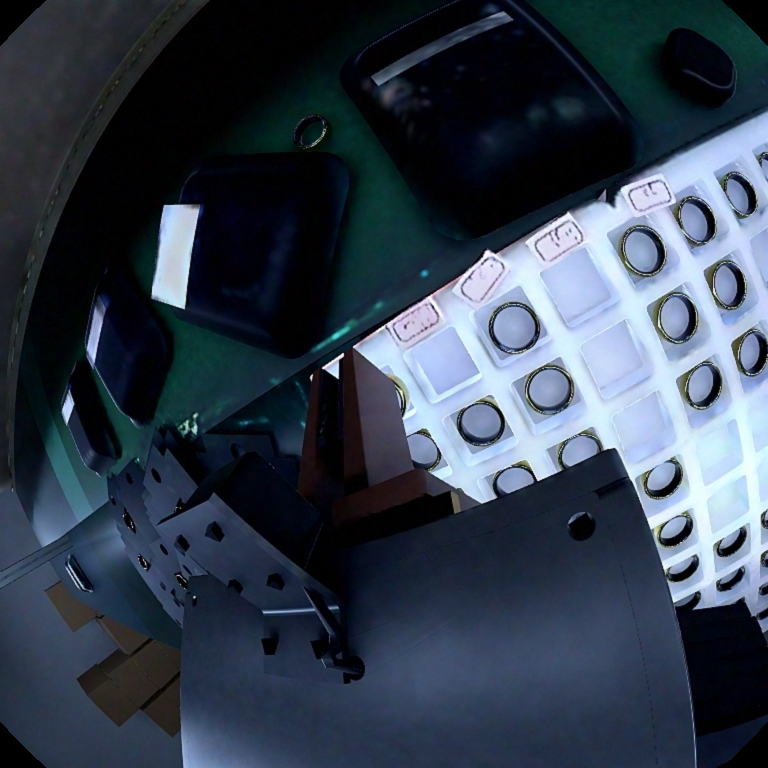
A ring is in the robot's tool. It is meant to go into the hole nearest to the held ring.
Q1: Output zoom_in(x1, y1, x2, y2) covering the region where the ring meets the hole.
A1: zoom_in(310, 280, 460, 430)
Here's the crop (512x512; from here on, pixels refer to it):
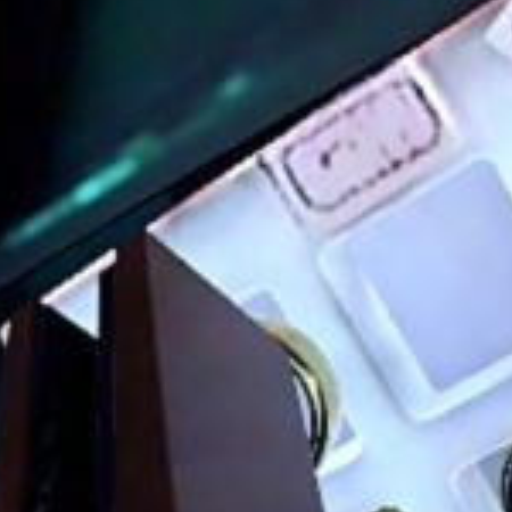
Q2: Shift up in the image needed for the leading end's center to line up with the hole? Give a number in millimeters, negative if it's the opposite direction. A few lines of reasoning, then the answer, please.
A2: Leading end at (255, 401), hole at (239, 410)
Gap along the axis ≈ 14.3 mm
Pushed straight in, it lands at (291, 374)
Its miss has a component of 41.1 px up in the image
Scale that way ≈ 6.82 px/mm
Offset = 41.1 / 6.82 = 6.0 mm
Answer: -6.0
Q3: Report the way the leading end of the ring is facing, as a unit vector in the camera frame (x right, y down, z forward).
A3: [0.33, -0.24, 0.91]
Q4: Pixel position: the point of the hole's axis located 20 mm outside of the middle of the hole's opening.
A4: (182, 451)
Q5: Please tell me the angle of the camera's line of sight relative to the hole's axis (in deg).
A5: 27
